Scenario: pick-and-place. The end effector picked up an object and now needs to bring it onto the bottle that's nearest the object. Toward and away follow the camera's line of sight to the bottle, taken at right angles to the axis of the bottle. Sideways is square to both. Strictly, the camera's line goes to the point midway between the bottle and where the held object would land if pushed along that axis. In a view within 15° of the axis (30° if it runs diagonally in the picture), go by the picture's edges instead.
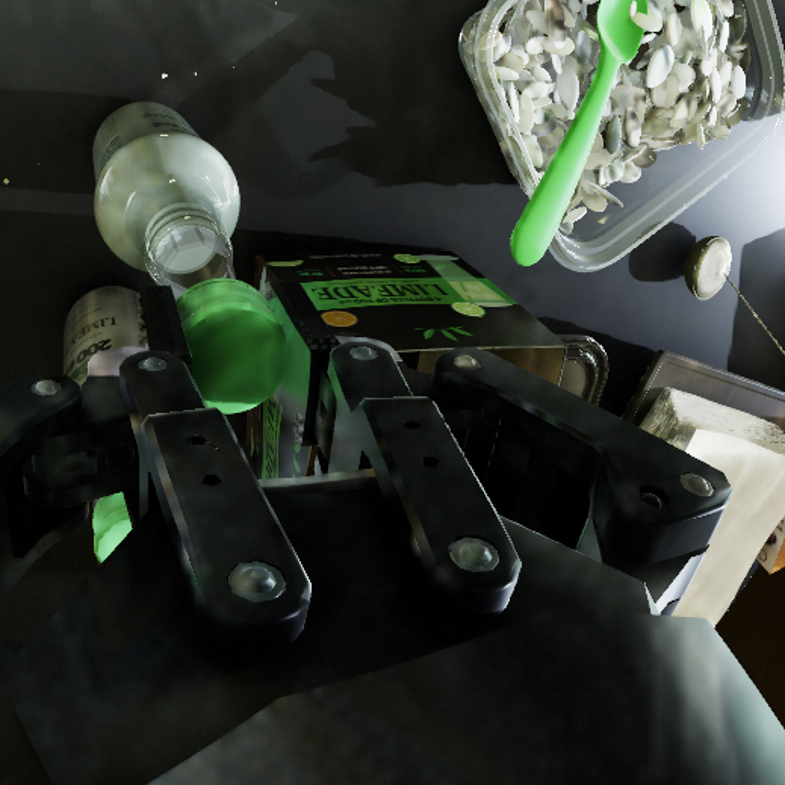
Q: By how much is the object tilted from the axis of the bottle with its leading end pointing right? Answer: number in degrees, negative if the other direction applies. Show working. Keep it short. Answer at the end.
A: Leading end at [218, 328]
10 mm back along its center line: [226, 348]
If it were straight, that would be at [226, 348]
The difference has a component of 0.2 px left
At about 4.6 px/mm, that's 0.2 / 4.6 = 0.0 mm
Its back end leans asin(0.0 / 10) = 0° that way
Answer: 0
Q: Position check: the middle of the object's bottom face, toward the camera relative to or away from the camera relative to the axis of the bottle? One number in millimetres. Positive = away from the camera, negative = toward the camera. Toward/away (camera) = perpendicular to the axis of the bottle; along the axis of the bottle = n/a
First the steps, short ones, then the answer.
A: Leading end at [218, 328], bottle at [198, 277]
Gap along the axis ≈ 25.3 mm
Pushed straight on, it lands at [201, 286]
Its miss has a component of 9.9 px away from the camera
Scale that way ≈ 3.54 px/mm
Offset = 9.9 / 3.54 = 2.8 mm
Answer: 2.8
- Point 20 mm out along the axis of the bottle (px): [211, 308]
